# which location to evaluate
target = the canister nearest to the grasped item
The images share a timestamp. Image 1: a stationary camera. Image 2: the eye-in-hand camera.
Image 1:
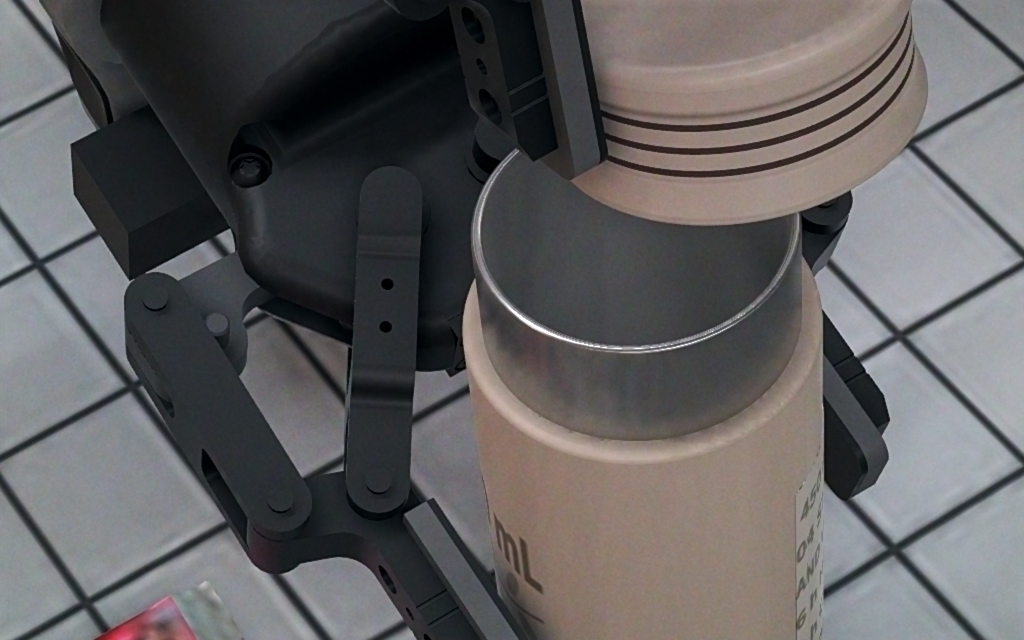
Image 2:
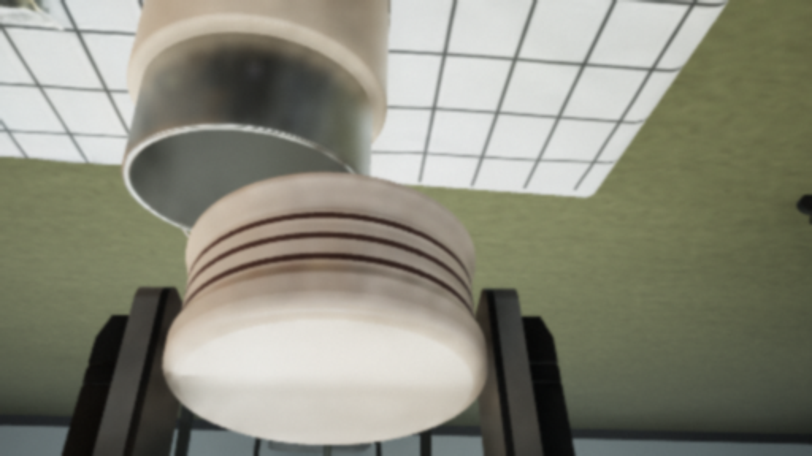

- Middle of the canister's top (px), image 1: (635, 223)
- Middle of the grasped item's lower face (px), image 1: (736, 106)
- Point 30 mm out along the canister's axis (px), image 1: (627, 103)
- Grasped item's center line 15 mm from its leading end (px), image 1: (725, 34)
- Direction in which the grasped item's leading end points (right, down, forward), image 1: [0.17, 0.76, 0.63]
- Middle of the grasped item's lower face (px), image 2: (333, 266)
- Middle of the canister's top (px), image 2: (249, 195)
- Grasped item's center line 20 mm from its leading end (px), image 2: (330, 344)
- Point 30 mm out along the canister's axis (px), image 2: (233, 316)
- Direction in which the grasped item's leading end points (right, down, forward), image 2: [-0.03, -0.79, 0.61]
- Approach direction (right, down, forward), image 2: [0.01, -0.89, 0.45]
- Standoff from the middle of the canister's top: 16.8 mm
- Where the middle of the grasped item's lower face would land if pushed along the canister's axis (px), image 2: (337, 202)
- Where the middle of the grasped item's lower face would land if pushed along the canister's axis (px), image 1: (738, 173)
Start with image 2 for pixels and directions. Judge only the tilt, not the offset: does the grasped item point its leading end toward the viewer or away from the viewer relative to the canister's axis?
Away
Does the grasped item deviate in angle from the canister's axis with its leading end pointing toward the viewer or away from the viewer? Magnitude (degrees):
12° away
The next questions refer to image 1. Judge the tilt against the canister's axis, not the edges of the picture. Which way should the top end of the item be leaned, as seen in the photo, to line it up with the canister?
Right
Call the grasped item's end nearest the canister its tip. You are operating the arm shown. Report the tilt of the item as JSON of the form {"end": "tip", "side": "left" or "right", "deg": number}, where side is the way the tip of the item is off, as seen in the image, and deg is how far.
{"end": "tip", "side": "right", "deg": 5}
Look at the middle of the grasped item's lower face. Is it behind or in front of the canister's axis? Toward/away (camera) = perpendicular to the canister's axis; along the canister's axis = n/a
Behind
